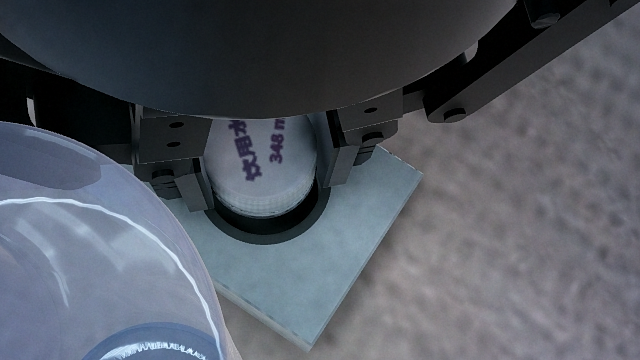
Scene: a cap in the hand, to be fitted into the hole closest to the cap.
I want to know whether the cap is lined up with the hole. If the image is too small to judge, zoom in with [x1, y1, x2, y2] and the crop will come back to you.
[160, 40, 410, 290]
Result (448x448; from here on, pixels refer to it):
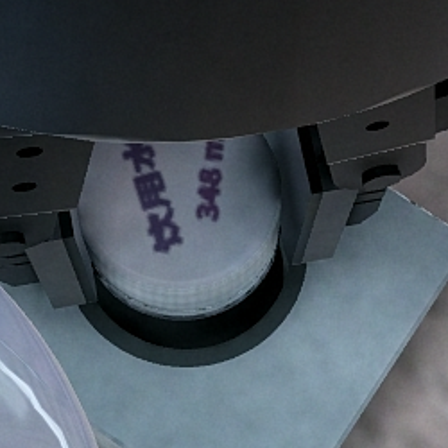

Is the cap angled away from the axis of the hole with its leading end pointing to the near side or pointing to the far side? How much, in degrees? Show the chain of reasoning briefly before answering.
Leading end at [181, 222]
10 mm back along its center line: [181, 206]
If it were straight, that would be at [182, 200]
The difference has a component of 5.9 px to the near side
At about 6.22 px/mm, that's 5.9 / 6.22 = 0.9 mm
Its rear end leans asin(0.9 / 10) = 5° that way, so its leading end points to the far side
Final answer: far side, 5°

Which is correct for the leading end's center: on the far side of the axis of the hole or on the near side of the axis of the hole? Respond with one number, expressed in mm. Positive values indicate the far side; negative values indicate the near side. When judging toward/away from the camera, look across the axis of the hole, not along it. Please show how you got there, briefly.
Leading end at [181, 222], hole at [186, 248]
Gap along the axis ≈ 3.9 mm
Pushed straight in, it lands at [181, 231]
Its miss has a component of 17.0 px to the far side
Scale that way ≈ 5.89 px/mm
Offset = 17.0 / 5.89 = 2.9 mm
Final answer: 2.9
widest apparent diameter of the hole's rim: 208 px
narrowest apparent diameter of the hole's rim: 195 px
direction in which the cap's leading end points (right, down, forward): [-0.08, 0.23, 0.97]
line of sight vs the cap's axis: 14°
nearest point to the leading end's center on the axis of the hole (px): [186, 240]
